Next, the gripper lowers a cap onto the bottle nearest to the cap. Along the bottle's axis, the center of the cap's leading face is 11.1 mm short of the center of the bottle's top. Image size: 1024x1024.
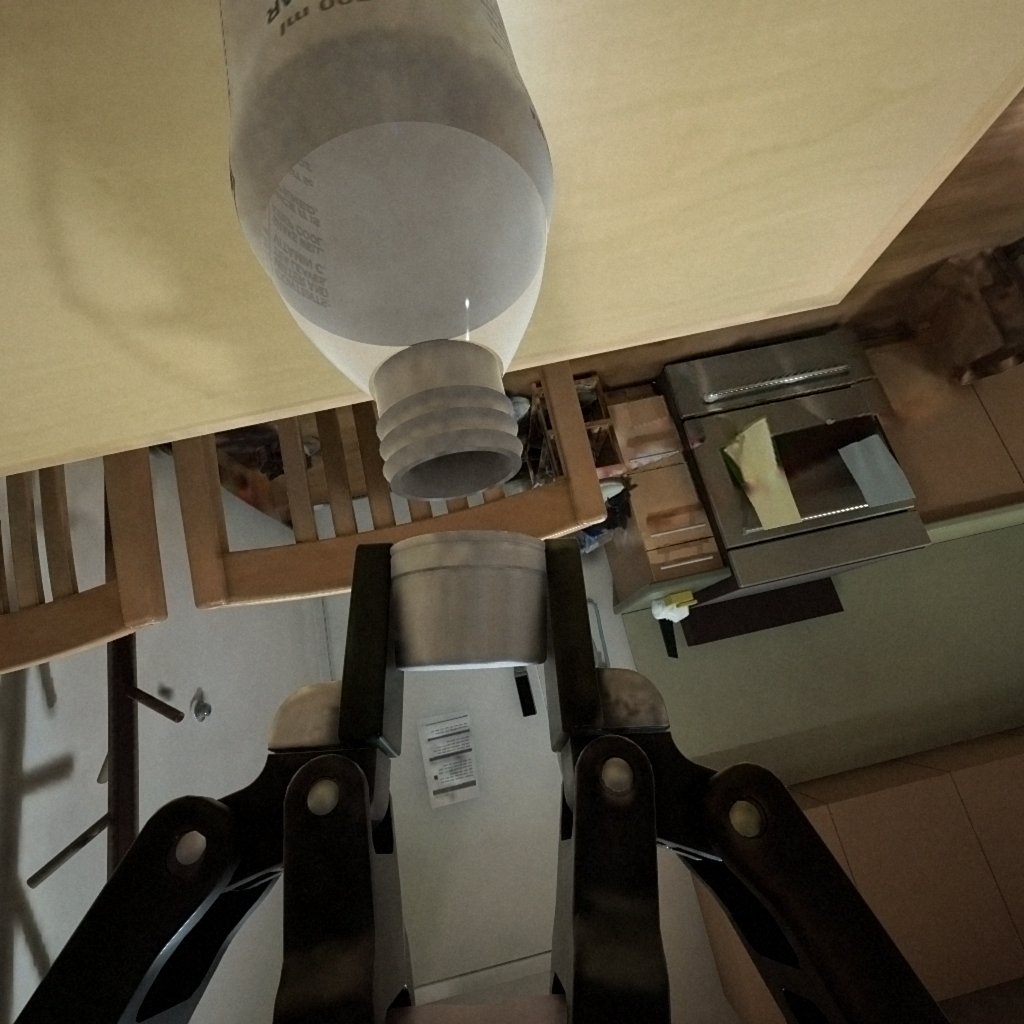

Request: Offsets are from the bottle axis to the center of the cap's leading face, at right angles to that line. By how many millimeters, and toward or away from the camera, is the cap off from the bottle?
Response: 14.3 mm away from the camera.

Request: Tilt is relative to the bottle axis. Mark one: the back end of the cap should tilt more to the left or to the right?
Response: right
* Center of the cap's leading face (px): (469, 550)
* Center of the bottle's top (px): (457, 476)
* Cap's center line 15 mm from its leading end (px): (471, 624)
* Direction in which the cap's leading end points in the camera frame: [-0.05, -0.95, 0.30]
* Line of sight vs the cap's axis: 76°
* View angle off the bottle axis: 68°
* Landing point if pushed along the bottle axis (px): (459, 501)
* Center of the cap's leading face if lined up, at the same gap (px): (468, 532)
